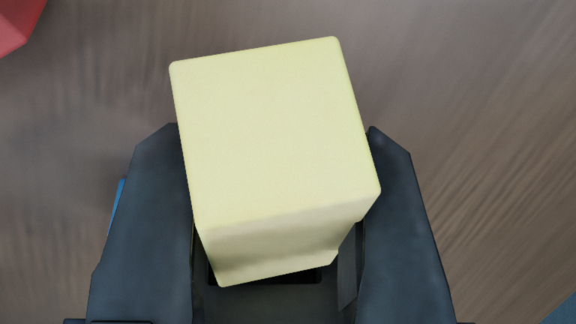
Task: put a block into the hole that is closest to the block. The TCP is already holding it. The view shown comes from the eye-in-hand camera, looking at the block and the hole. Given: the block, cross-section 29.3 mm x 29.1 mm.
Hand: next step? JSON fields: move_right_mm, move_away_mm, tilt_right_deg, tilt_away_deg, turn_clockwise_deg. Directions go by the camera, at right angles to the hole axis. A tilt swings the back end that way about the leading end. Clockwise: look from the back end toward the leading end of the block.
{"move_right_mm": -0.1, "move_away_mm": -0.4, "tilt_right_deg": 1, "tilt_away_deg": 6, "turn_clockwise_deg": 11}
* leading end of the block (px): (264, 220)
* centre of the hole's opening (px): (263, 229)
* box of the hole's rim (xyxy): [205, 178, 322, 285]
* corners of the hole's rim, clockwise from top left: (208, 178), (315, 178), (322, 283), (205, 285)
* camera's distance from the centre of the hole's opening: 15.5 cm
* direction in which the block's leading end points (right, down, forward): [-0.06, 0.34, 0.94]
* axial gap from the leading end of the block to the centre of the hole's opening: 5 mm
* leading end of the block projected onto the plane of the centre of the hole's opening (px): (263, 227)
